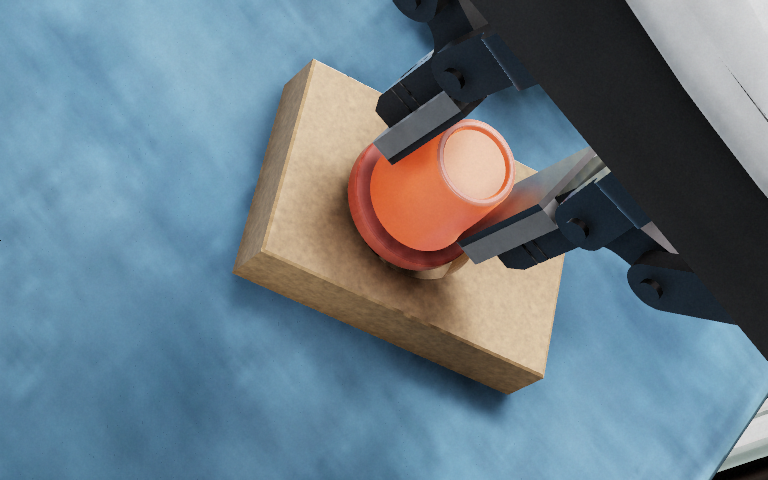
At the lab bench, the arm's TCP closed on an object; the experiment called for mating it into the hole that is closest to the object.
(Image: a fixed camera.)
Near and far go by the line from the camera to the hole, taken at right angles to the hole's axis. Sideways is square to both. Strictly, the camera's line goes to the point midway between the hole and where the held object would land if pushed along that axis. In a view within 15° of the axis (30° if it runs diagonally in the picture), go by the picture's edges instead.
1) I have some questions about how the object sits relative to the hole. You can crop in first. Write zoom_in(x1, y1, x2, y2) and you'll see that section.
zoom_in(220, 70, 490, 340)
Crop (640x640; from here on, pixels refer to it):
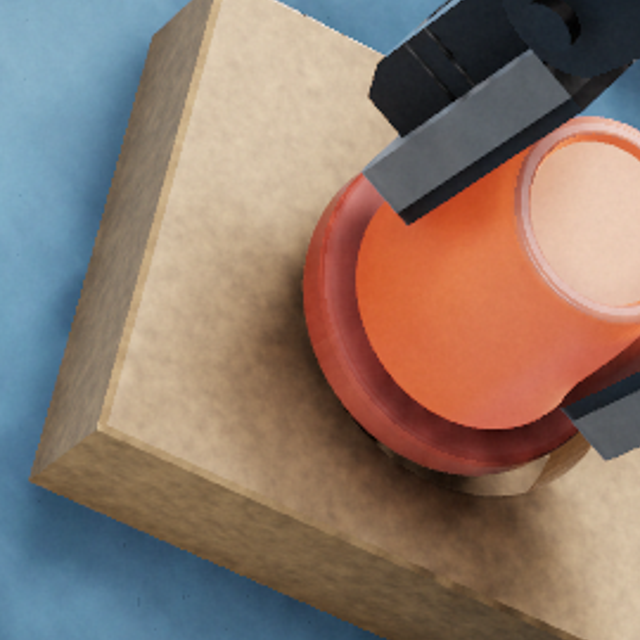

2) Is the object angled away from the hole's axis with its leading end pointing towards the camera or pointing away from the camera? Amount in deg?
away, 5 degrees

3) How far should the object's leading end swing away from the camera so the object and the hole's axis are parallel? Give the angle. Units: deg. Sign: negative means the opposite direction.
-5

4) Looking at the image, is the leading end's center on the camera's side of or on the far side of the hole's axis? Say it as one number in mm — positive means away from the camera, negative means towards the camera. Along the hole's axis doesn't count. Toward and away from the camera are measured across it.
-3.3

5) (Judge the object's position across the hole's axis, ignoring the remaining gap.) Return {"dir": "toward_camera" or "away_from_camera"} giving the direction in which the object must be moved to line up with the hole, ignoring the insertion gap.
{"dir": "away_from_camera"}

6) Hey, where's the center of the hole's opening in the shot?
(464, 325)

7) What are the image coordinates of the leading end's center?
(451, 313)

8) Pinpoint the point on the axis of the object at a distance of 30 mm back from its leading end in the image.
(605, 221)

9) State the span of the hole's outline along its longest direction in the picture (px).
358 px

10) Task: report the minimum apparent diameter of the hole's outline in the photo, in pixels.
281 px

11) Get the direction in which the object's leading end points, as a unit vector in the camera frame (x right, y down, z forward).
[-0.46, 0.26, 0.85]

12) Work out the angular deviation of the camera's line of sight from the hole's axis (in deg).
38 degrees

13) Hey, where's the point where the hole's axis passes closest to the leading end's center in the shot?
(482, 313)

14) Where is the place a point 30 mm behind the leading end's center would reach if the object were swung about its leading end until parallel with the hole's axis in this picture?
(616, 199)

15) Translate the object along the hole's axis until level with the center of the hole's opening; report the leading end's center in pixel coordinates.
(433, 326)

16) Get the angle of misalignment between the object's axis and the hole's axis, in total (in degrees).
5 degrees
